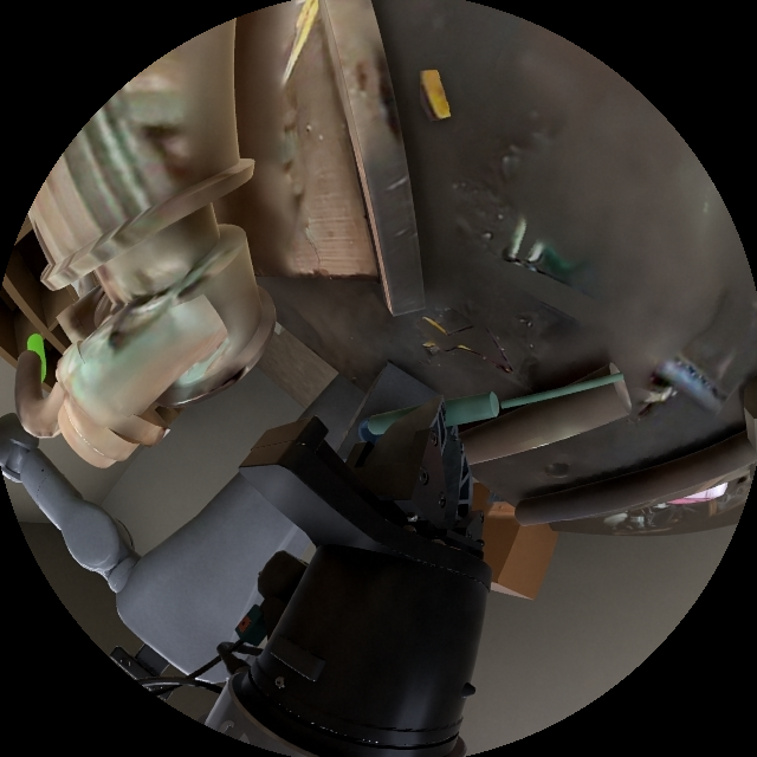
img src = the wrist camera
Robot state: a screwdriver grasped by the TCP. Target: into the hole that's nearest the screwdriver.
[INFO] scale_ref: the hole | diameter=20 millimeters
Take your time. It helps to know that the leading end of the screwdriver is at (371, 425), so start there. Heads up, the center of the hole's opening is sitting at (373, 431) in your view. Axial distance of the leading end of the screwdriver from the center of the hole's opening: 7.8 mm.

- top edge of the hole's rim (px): (373, 419)
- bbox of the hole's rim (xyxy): [360, 419, 386, 444]
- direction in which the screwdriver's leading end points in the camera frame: [-0.75, 0.23, 0.62]
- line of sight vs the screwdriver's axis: 48°
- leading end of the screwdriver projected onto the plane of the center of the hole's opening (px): (368, 428)
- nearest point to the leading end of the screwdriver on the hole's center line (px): (377, 429)
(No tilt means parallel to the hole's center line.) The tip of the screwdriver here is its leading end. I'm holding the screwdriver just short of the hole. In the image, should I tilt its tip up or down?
Down
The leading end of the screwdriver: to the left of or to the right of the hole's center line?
left
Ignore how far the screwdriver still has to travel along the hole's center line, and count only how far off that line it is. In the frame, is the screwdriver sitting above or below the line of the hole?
Above
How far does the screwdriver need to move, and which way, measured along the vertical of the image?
2.4 mm toward the bottom
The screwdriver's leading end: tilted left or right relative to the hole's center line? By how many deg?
left, 30°
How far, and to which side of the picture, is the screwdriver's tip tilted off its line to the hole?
30° to the left
